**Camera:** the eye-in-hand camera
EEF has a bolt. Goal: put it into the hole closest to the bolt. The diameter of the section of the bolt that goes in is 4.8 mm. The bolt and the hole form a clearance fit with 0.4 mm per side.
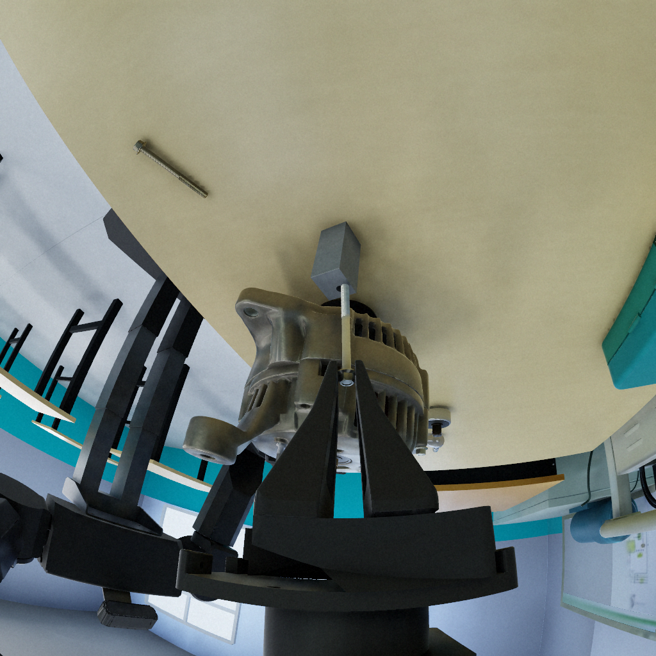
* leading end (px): [345, 285]
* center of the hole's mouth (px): [340, 288]
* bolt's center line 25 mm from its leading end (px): [345, 319]
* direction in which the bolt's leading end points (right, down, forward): [0.02, -0.80, 0.60]
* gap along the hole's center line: 2.2 mm
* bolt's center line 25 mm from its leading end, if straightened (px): [340, 319]
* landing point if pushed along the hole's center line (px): [345, 283]
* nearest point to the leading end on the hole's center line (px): [340, 291]

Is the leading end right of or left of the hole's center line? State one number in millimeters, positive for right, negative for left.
2.3

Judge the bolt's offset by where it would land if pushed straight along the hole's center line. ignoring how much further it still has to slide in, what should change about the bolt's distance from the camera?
make it farther

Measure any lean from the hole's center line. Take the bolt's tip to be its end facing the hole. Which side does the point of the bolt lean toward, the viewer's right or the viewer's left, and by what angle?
The viewer's left, 6°

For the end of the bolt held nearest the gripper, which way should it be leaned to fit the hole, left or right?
left

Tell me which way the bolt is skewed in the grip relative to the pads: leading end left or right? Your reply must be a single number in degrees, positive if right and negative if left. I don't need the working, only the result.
0
